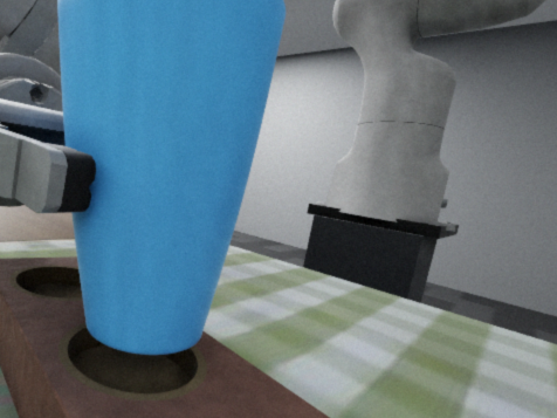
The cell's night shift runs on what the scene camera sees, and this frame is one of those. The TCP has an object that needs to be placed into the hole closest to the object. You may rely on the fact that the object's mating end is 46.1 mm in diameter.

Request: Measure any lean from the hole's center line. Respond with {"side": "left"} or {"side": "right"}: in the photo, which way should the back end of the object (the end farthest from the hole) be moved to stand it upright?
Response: {"side": "right"}

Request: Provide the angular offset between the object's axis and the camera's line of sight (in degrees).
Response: 67

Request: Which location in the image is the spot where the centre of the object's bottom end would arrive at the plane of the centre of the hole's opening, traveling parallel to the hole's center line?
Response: (141, 345)

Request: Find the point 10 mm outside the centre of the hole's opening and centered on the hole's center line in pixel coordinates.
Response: (137, 325)

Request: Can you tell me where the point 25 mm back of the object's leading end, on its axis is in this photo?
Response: (149, 263)

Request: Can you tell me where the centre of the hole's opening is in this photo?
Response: (133, 351)

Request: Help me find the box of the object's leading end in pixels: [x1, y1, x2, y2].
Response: [86, 308, 201, 357]

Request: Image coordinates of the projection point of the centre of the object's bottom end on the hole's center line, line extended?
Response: (135, 334)

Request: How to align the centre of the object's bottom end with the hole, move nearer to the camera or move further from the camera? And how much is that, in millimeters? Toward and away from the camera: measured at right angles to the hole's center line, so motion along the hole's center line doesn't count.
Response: 4.9 mm nearer

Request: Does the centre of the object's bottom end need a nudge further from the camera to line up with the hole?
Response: no

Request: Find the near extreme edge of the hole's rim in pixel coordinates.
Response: (126, 391)

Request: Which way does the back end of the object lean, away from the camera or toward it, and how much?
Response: Away from the camera, 2 degrees.

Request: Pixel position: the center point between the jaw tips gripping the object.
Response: (169, 192)

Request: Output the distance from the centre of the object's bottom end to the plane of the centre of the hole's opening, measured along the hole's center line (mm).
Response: 6.7

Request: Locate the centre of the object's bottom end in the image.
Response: (143, 329)
